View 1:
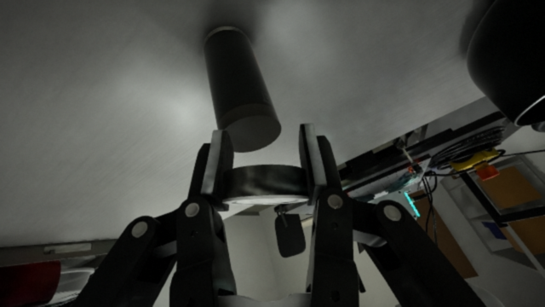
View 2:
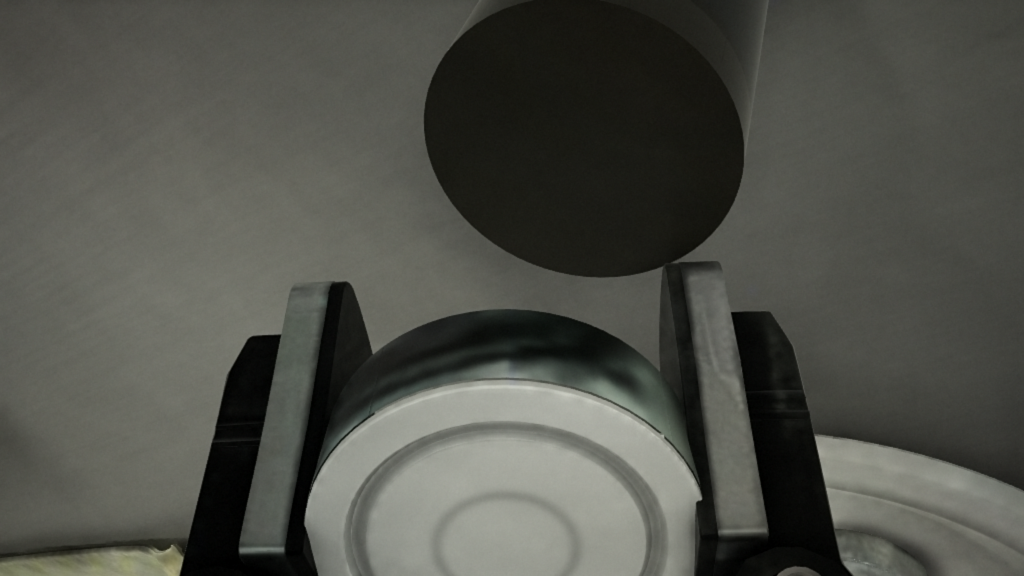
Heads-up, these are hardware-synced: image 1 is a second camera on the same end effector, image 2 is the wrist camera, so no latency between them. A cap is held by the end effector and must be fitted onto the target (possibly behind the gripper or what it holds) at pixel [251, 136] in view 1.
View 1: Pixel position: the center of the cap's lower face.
[265, 174]
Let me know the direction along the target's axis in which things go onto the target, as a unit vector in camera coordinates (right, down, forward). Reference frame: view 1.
[-0.27, -0.85, 0.44]
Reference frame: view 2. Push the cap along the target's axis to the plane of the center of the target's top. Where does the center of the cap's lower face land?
[574, 266]
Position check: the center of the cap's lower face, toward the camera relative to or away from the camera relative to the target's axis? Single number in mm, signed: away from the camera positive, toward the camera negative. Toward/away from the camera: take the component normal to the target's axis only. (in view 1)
-18
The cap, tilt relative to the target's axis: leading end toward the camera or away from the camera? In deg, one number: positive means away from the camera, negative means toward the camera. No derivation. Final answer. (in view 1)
-9.7
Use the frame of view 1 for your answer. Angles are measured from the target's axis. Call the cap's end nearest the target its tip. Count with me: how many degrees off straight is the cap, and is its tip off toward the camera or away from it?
9.7 degrees, toward the camera.
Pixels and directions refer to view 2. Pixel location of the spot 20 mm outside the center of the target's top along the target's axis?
[541, 249]
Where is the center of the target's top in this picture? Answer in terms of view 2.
[578, 151]
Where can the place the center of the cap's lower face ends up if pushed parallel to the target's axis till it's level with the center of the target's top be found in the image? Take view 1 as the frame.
[249, 118]
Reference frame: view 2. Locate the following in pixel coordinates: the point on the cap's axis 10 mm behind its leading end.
[506, 529]
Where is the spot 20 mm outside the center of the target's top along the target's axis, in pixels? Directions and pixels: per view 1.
[259, 163]
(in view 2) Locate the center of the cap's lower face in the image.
[508, 465]
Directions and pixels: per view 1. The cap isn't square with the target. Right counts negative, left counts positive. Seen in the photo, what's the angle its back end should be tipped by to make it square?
-14.2°
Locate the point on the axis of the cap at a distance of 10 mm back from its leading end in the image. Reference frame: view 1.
[265, 195]
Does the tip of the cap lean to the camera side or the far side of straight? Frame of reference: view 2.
It leans to the far side, by 13.7°.
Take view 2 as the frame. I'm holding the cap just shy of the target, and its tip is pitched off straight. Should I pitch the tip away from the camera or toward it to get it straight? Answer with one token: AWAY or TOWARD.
TOWARD
